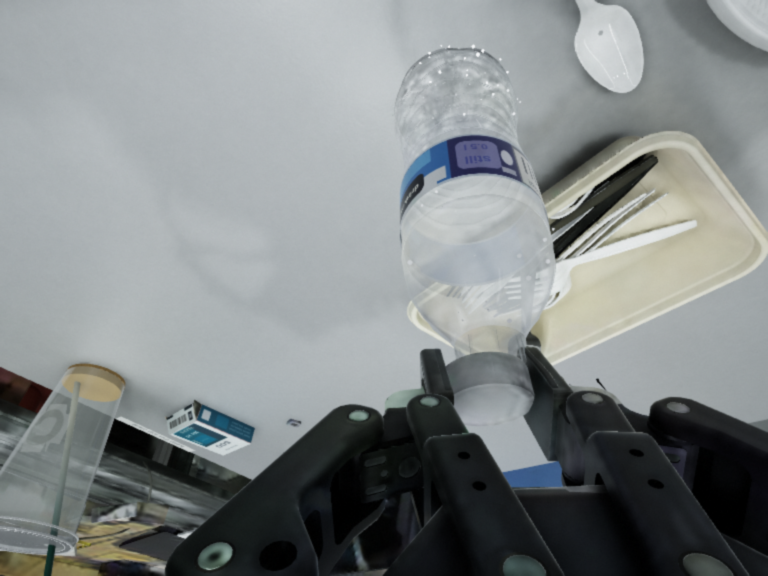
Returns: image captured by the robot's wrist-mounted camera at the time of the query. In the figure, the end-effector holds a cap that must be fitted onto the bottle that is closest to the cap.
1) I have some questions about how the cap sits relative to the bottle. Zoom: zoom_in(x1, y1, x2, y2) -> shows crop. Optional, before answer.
zoom_in(380, 280, 570, 470)
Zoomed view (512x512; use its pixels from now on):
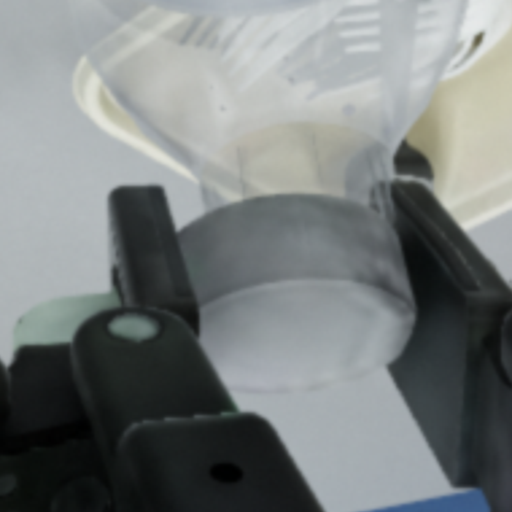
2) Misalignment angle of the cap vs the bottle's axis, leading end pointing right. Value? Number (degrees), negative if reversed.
-2
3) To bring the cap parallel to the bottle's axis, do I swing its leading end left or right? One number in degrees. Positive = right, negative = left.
2
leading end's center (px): [276, 255]
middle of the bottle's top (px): [304, 239]
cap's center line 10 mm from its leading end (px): [289, 328]
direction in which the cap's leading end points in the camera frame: [-0.02, -0.75, 0.66]
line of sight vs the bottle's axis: 58°
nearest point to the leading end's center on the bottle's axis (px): [306, 251]
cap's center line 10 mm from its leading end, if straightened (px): [286, 327]
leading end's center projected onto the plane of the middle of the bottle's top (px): [275, 243]
